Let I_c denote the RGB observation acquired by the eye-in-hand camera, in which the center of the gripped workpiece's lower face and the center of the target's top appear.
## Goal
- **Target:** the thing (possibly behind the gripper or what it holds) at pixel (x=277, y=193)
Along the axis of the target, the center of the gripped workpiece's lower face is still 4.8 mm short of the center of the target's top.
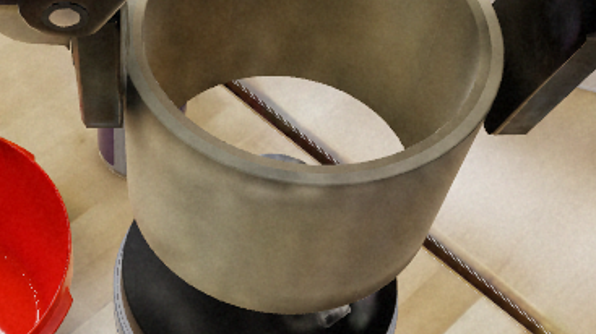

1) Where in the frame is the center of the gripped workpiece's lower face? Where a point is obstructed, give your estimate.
[279, 178]

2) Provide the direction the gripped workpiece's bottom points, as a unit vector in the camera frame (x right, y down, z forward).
[0.02, 0.51, 0.86]

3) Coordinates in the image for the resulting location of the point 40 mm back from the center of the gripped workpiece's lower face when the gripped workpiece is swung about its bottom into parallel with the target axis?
[311, 47]

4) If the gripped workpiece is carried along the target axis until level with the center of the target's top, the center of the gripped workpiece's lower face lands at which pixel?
[276, 191]

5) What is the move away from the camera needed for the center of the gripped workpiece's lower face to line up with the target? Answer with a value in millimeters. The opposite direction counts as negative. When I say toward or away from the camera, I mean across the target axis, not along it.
-0.5

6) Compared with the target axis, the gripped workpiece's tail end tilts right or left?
Left

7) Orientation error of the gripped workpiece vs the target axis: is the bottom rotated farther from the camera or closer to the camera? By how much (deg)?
Farther, 1.5°

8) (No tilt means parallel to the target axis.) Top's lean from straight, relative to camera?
1.5° toward the camera.
